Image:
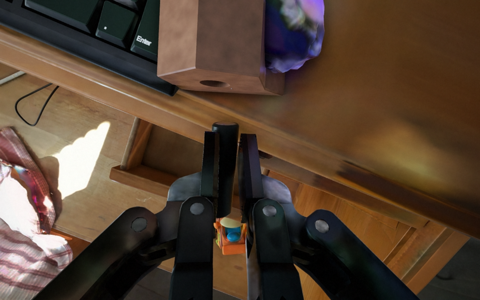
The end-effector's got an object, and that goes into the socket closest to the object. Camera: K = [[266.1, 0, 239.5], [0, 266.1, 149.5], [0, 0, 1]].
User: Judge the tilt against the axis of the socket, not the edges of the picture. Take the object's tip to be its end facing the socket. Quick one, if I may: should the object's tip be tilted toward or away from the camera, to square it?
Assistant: Away
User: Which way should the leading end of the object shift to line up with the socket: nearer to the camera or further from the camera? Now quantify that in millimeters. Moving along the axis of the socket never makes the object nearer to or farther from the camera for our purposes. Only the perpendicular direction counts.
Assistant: Hard to tell from this view: probably between 6.0 mm nearer and 5.0 mm further. A closer look or another angle would help.
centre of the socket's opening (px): [214, 83]
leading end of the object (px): [225, 122]
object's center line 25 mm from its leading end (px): [223, 170]
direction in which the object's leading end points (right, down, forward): [0.06, -0.96, -0.26]
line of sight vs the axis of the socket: 77.8 degrees
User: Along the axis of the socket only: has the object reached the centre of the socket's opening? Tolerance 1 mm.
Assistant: no
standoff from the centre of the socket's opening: 19.2 mm
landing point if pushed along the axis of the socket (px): [227, 83]
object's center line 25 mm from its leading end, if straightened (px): [223, 173]
